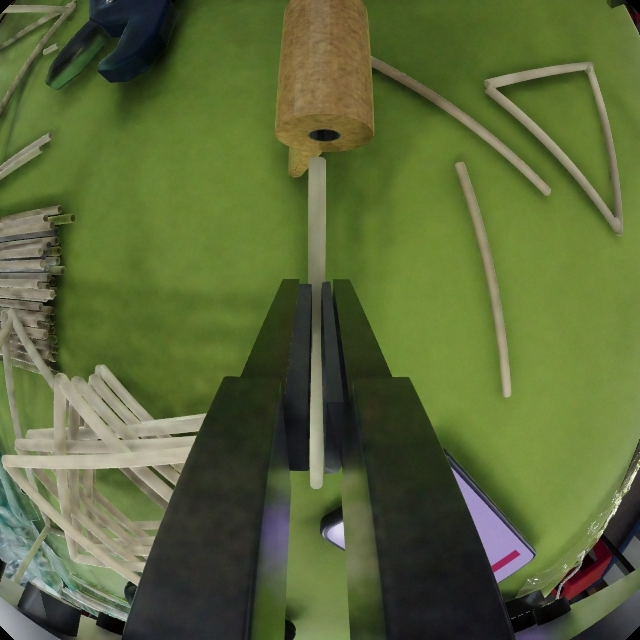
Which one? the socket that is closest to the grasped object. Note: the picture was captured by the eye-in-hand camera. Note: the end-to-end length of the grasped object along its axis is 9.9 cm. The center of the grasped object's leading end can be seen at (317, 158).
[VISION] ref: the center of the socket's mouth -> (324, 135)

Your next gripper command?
Tilt the grasped object's back end 5° closer to the camera, pivoting on its leading end. Move the grasped object 1.7 mm right and 3.4 mm closer to the camera. Then guide it straight in.
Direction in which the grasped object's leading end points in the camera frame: [0.01, -0.97, -0.26]
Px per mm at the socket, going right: 4.2
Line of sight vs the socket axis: 66°
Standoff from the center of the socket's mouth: 4.9 mm
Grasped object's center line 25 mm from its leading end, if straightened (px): (315, 257)
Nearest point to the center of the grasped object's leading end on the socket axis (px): (324, 153)
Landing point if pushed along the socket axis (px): (317, 140)
